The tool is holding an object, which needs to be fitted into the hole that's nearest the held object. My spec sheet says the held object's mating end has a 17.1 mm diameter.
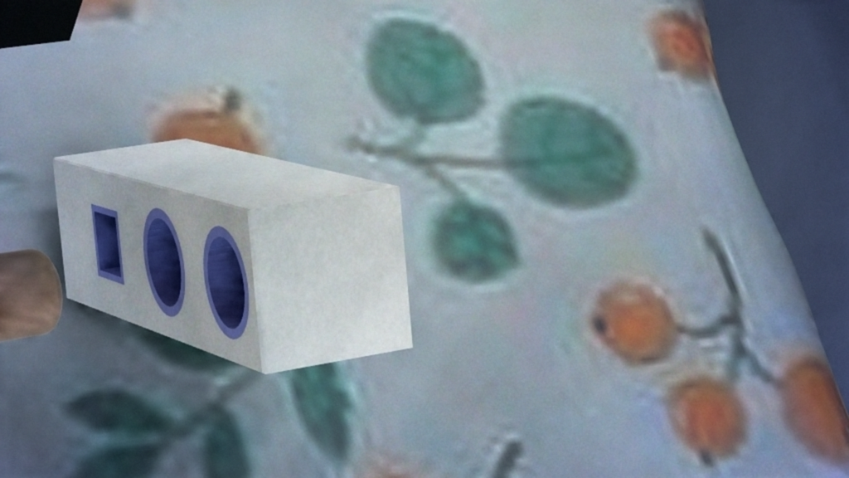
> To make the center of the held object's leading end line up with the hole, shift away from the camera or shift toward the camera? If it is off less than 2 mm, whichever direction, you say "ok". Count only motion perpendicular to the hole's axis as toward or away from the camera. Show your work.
Leading end at (57, 288), hole at (163, 262)
Gap along the axis ≈ 24.9 mm
Pushed straight in, it lands at (174, 269)
Its miss has a component of 8.9 px toward the camera
Scale that way ≈ 1.75 px/mm
Offset = 8.9 / 1.75 = 5.1 mm
Answer: Away
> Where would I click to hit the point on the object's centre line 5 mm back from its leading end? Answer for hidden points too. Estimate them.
(33, 292)
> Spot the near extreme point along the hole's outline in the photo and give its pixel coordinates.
(179, 259)
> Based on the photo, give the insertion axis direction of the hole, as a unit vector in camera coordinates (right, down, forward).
[0.89, -0.15, 0.43]
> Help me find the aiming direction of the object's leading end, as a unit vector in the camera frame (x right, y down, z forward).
[0.89, -0.14, 0.43]
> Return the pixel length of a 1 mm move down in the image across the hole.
4.9
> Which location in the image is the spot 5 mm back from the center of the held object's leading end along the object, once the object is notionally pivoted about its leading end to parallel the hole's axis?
(33, 292)
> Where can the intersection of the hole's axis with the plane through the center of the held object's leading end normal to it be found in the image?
(47, 281)
